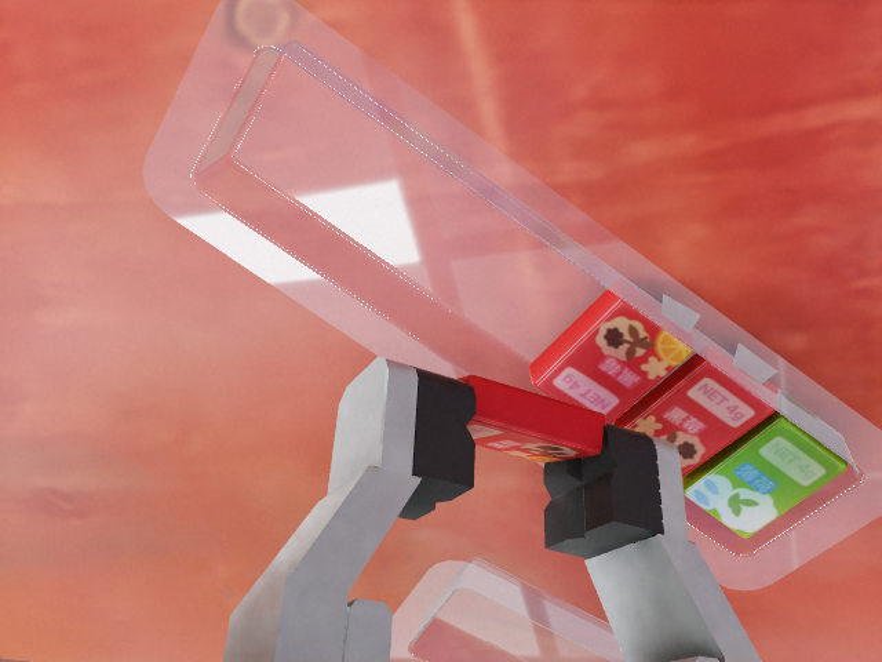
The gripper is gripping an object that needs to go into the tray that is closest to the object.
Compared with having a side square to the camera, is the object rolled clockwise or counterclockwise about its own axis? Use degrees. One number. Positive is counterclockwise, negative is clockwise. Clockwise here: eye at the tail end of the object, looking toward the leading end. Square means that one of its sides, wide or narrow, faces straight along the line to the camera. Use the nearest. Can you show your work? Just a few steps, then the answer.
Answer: Across its leading end, its midline runs from (444, 380) to (578, 419)
Square to the camera, that would run from (435, 389) to (593, 411)
So it's rolled about 30° clockwise
Answer: -30
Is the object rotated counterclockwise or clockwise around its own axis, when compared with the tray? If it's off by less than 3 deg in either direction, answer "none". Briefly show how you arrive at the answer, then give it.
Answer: Across its leading end, its midline runs from (444, 380) to (578, 419)
Matched to the tray, that would run from (443, 380) to (579, 419)
So it's rolled about 1° clockwise
Answer: none
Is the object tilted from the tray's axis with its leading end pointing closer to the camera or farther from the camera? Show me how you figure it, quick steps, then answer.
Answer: If it were straight, the object would be seen about 38° from end-on
It's seen about 76° from end-on
Its tail end leans 76 - 38 = 38° farther from the camera, so its leading end points closer to the camera
Answer: closer
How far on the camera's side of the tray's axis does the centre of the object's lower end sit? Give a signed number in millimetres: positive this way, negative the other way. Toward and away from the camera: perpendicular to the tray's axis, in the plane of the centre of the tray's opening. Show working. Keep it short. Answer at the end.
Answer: Leading end at (513, 400), tray at (532, 332)
Gap along the axis ≈ 12.6 mm
Pushed straight in, it lands at (523, 356)
Its miss has a component of 24.7 px farther from the camera
Scale that way ≈ 4.85 px/mm
Offset = 24.7 / 4.85 = 5.1 mm
Answer: -5.1
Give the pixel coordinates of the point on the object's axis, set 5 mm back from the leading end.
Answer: (509, 431)
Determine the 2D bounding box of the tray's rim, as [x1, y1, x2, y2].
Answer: [189, 43, 868, 559]
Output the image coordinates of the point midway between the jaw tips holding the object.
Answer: (512, 406)
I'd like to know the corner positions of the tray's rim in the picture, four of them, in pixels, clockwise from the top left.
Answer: (263, 43), (868, 477), (744, 559), (189, 184)
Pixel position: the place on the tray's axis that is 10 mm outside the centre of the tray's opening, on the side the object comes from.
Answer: (525, 366)
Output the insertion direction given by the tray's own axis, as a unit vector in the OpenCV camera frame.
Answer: [0.21, -0.54, 0.82]
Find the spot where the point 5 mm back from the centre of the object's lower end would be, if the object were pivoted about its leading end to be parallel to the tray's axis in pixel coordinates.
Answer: (509, 420)
